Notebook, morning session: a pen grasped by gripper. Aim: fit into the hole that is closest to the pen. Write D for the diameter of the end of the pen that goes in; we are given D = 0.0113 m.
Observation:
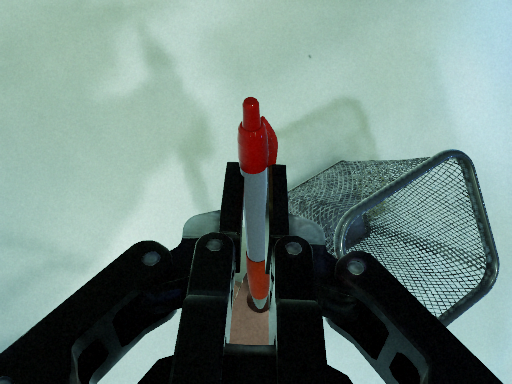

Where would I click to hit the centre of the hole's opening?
(259, 299)
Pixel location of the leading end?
(260, 305)
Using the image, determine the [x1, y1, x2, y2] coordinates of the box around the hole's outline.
[246, 287, 272, 312]
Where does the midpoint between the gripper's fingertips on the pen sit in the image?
(255, 182)
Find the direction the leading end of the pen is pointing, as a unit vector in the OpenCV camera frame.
[0.03, 0.65, 0.76]
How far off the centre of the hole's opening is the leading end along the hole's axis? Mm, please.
2 mm
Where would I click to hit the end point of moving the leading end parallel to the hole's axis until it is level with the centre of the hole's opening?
(259, 306)
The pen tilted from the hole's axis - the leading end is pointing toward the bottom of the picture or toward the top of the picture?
Down
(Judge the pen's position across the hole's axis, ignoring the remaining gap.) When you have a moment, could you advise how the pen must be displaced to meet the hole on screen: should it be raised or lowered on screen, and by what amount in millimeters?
Raised, 4 mm
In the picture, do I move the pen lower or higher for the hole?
Move it higher in the picture.
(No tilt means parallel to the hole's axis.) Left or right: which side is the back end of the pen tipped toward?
Left
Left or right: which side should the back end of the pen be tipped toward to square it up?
Right
